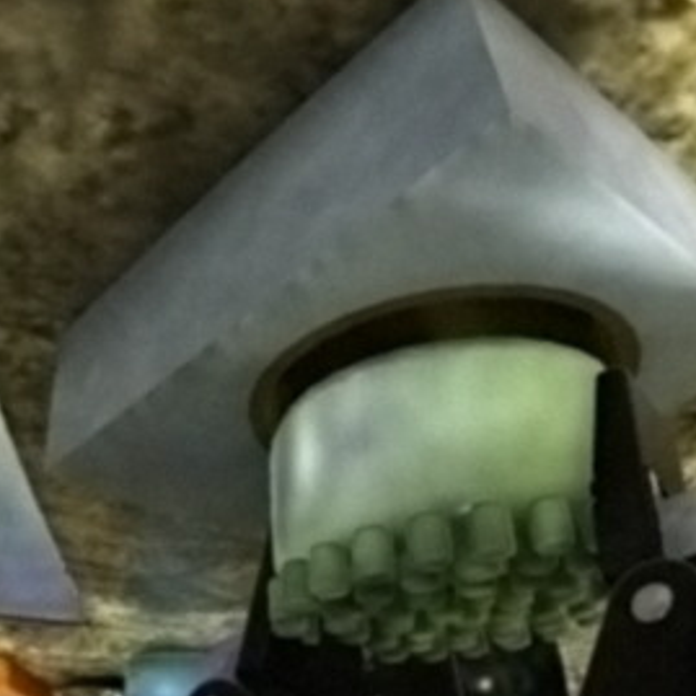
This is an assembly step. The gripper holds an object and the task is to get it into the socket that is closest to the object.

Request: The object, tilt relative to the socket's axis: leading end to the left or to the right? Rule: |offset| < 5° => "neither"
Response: neither

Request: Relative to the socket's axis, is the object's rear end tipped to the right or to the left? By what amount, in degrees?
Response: 2° left

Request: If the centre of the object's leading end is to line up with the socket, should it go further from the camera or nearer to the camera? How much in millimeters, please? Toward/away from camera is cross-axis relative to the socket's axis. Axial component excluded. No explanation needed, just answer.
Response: 2.5 mm nearer

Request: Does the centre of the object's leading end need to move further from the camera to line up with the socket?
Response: no

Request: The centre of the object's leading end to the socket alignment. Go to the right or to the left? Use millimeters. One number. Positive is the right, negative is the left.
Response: 0.5

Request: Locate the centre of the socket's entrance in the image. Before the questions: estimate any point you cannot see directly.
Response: [449, 406]

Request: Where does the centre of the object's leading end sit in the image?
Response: [450, 426]

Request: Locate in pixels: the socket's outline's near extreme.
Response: [428, 302]

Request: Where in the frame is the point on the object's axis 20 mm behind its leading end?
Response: [468, 532]

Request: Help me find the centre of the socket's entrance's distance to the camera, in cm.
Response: 14.2 cm

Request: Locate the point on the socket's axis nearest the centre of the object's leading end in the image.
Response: [451, 419]

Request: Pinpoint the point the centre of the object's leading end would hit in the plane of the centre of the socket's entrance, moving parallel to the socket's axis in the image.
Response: [448, 414]
